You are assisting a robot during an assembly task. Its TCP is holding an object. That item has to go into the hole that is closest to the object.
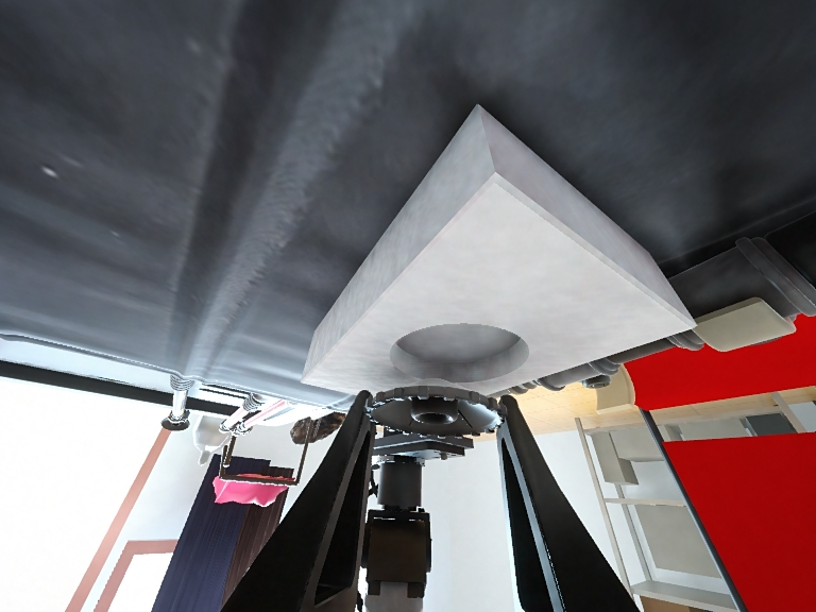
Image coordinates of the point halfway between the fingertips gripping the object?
(434, 398)
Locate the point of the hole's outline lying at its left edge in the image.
(390, 359)
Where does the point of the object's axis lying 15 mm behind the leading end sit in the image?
(434, 421)
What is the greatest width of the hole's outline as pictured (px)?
140 px
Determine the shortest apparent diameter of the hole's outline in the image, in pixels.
59 px
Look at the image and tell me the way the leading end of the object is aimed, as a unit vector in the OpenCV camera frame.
[0.07, -0.79, 0.61]
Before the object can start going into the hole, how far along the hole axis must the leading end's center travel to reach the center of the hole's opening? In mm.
1 mm
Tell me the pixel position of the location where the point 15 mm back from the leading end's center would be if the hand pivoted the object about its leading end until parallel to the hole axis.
(435, 422)
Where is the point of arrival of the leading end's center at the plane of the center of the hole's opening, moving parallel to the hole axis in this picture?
(434, 380)
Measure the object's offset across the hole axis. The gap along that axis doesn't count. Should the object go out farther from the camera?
No
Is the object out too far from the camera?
Yes
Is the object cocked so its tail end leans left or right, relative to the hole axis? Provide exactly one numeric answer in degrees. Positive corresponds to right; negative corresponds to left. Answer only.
-1
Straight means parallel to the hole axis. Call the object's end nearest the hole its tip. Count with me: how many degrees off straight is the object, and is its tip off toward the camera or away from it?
2 degrees, away from the camera.
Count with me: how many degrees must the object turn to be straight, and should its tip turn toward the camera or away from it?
2 degrees, toward the camera.
